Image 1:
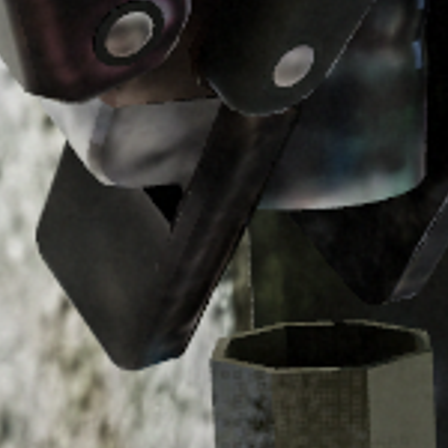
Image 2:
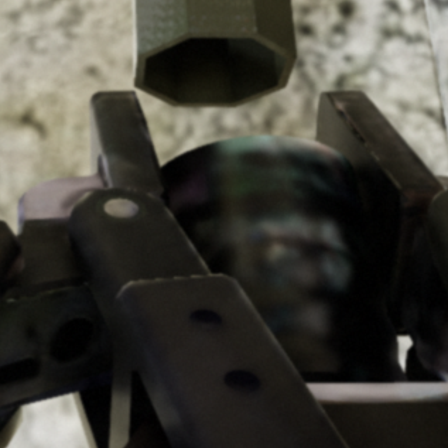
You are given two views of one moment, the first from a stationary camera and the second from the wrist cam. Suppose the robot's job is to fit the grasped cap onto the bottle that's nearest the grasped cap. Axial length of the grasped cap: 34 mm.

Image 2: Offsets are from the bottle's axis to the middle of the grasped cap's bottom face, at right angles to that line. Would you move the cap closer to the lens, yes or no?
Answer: Yes
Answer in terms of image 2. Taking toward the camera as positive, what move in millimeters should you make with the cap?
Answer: 1.5 mm
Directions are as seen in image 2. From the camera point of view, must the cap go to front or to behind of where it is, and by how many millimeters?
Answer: To front, 1.5 mm
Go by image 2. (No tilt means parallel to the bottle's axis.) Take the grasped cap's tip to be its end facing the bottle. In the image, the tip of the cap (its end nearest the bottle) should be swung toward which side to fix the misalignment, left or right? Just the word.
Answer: right
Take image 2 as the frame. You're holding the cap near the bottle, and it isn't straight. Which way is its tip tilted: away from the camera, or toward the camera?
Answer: away
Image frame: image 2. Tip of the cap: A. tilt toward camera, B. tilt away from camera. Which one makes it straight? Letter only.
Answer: A
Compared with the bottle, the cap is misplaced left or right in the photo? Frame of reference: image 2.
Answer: Right
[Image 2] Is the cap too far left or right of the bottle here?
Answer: right
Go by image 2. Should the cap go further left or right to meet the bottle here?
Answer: left
